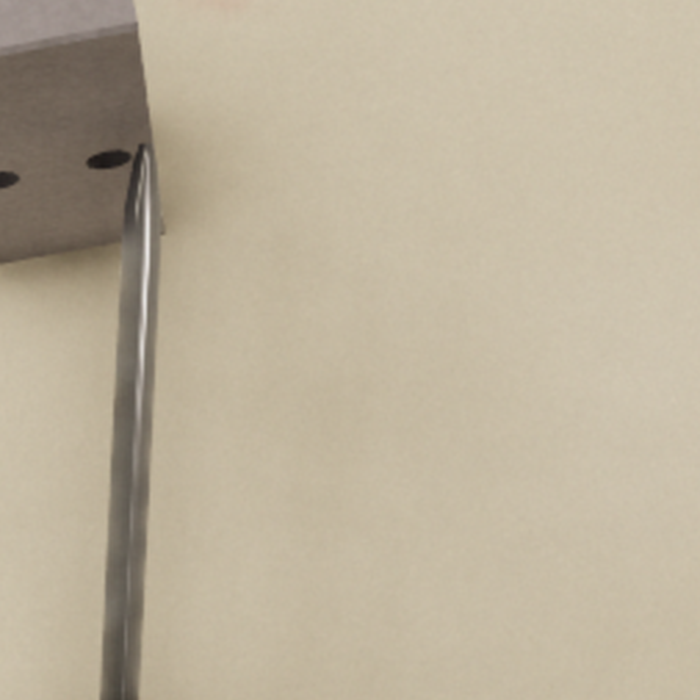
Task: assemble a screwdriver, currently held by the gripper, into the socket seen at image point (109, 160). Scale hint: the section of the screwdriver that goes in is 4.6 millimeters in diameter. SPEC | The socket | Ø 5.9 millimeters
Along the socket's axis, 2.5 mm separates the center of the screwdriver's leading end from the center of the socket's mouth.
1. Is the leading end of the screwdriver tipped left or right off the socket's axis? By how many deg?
12° right

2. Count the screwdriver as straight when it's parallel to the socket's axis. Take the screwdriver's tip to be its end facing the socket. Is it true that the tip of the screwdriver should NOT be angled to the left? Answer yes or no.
no

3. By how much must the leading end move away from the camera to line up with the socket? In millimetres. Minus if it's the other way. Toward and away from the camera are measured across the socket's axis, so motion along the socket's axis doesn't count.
8.8

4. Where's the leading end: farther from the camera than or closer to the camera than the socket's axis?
closer

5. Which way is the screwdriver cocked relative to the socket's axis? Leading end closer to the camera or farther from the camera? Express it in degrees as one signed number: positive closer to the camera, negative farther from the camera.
6

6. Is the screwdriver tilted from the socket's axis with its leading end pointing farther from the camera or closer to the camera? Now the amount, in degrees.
6° closer
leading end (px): (146, 145)
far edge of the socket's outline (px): (110, 168)
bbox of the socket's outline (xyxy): [85, 150, 132, 169]
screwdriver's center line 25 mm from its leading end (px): (136, 355)
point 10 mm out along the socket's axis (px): (121, 233)
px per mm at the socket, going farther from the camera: 3.0
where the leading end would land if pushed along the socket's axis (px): (142, 125)
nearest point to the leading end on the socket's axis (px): (112, 178)
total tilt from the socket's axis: 13°
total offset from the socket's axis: 10.0 mm
